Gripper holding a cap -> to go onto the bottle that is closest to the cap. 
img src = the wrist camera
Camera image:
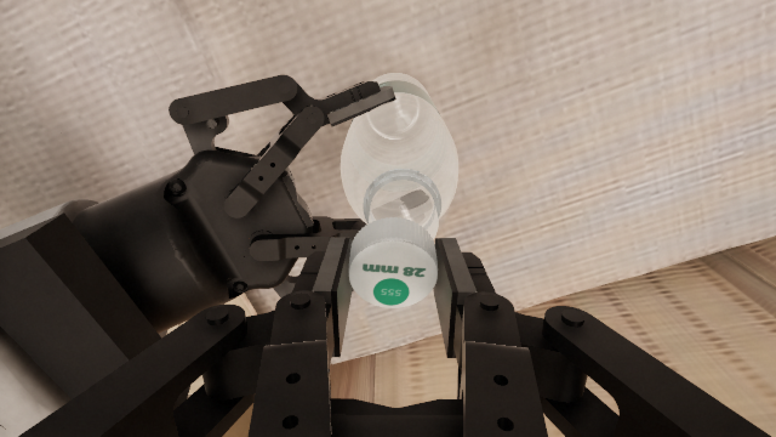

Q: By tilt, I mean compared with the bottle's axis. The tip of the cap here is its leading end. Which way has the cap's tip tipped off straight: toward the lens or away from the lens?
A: Toward the lens, by 7°.
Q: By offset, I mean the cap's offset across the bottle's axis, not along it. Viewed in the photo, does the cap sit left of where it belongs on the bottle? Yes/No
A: Yes
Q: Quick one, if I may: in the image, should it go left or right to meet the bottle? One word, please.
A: right
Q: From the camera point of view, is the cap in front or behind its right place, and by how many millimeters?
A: Behind, 7.6 mm
